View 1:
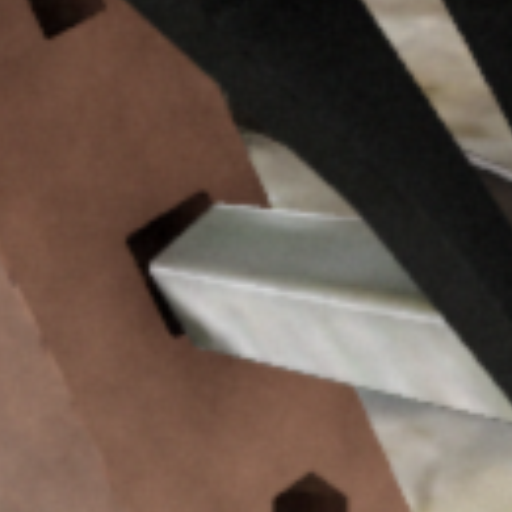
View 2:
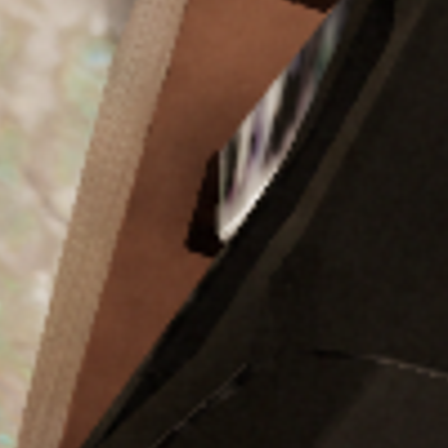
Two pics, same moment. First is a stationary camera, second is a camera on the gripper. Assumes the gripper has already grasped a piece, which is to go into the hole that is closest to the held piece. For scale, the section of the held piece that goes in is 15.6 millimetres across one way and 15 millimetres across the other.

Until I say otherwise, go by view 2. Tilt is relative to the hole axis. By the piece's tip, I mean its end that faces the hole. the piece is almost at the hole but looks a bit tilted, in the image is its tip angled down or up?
its tip is angled down.

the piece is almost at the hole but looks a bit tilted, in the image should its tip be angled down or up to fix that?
its tip should be angled up.

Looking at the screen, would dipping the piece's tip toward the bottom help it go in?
No

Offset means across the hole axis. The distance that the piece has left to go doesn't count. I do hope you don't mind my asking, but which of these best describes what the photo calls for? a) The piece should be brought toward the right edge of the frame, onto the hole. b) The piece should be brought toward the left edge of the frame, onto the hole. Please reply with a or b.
b

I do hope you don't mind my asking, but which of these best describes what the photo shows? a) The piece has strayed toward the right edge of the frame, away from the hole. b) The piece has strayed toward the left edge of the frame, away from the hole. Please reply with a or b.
a

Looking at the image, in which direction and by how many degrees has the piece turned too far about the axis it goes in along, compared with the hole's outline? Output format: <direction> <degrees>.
counterclockwise 11

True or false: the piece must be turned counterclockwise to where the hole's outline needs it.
False

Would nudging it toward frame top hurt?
Yes

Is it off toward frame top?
Yes

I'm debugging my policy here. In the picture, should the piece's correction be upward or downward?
Downward
